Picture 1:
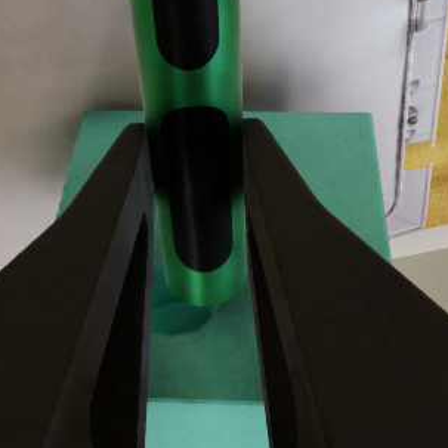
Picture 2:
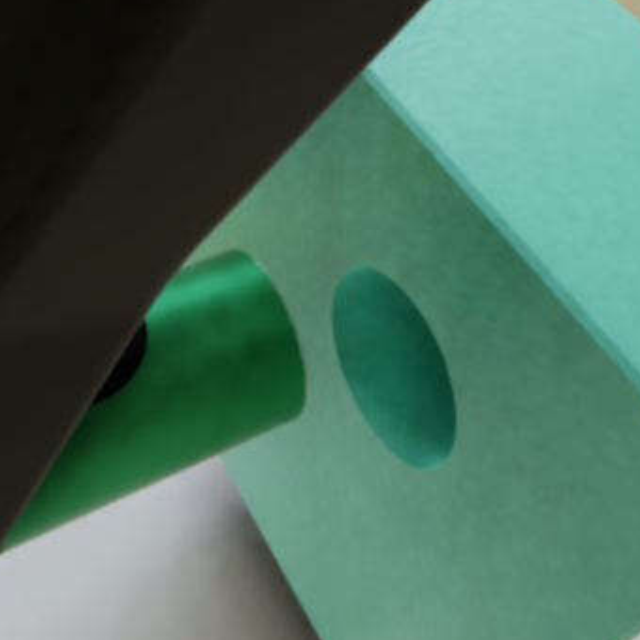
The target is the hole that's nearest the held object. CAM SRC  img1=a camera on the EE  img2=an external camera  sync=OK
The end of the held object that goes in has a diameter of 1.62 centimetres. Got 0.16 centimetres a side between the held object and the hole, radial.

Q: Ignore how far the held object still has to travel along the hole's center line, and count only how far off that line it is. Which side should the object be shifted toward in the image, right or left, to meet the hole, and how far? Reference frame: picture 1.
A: Left, 7.0 mm
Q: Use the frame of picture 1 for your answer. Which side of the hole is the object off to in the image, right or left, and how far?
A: Right, 7.0 mm
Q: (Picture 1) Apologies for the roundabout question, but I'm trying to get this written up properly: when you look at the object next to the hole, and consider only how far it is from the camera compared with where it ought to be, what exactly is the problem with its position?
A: It's too close to the camera
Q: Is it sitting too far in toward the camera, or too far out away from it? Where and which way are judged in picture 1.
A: Too far in toward the camera
